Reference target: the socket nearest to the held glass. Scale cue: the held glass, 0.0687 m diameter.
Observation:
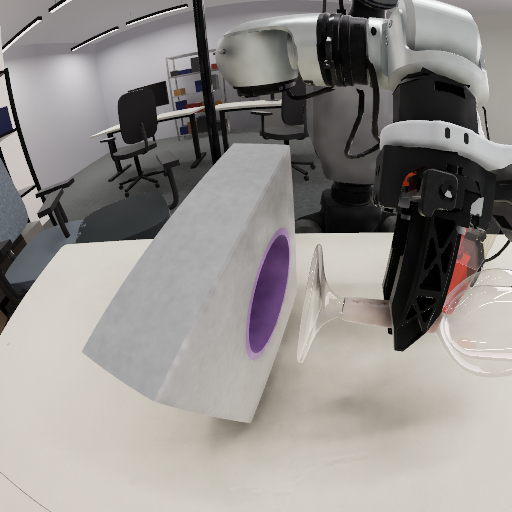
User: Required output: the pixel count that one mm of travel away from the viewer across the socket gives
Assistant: 0.4

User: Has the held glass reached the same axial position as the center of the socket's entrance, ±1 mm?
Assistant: no

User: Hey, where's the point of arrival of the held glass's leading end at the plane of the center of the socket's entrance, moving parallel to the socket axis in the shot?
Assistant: (272, 295)

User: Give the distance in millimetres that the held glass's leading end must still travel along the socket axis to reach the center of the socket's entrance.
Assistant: 22.7 mm

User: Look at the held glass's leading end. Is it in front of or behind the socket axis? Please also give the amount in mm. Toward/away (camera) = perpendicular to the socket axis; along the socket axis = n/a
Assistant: Unclear from this view: probably between 9.0 mm in front and 2.0 mm behind. A closer look or another angle would help.

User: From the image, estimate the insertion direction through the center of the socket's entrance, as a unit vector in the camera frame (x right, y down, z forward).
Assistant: [-0.93, -0.18, 0.32]

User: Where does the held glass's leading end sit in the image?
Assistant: (309, 303)

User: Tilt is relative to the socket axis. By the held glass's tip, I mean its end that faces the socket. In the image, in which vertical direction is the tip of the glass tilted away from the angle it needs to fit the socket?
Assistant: Down

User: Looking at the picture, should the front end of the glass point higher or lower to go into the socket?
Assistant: higher

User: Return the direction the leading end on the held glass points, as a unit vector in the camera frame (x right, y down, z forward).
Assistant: [-0.94, -0.12, 0.31]
